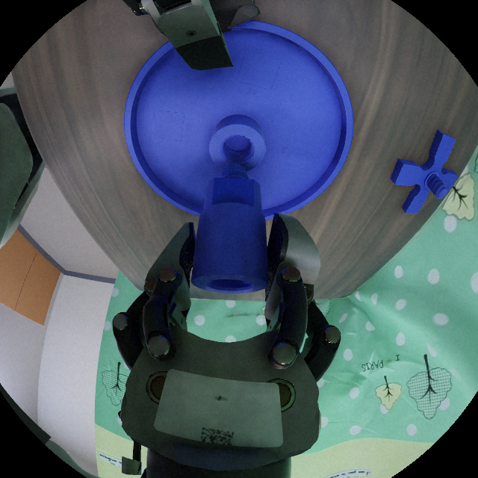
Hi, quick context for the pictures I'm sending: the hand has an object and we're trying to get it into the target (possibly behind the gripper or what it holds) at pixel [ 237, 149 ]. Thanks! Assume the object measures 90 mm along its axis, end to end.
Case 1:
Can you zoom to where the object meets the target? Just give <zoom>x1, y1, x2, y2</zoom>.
<zoom>120, 80, 320, 280</zoom>
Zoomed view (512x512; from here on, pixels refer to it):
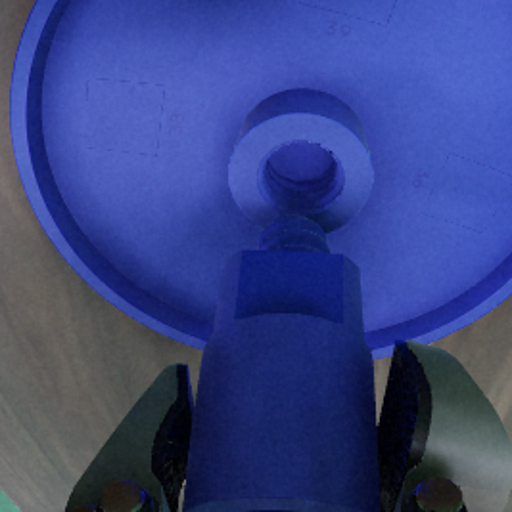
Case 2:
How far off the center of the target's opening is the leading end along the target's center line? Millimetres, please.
5 mm
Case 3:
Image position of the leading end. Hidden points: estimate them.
(293, 233)
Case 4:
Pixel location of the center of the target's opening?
(300, 178)
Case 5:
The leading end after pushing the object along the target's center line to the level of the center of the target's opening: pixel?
(294, 224)
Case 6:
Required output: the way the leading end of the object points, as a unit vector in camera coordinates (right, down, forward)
[0.02, -0.88, 0.47]
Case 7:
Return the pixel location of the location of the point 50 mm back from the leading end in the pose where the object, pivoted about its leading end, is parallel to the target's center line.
(287, 349)
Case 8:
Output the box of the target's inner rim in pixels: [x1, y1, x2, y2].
[257, 139, 344, 214]
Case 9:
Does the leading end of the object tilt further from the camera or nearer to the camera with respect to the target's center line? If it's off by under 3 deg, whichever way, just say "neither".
nearer
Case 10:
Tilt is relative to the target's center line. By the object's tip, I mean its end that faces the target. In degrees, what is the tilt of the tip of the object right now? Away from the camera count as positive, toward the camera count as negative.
-9.2°
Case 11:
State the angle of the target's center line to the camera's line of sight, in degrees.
26.8 deg
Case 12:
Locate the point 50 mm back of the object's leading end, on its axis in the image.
(287, 369)
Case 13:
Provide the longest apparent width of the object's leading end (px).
57 px
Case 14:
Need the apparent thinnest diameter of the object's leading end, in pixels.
41 px
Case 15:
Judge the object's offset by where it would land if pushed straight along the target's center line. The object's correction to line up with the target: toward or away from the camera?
Toward
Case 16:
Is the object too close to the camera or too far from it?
Too far
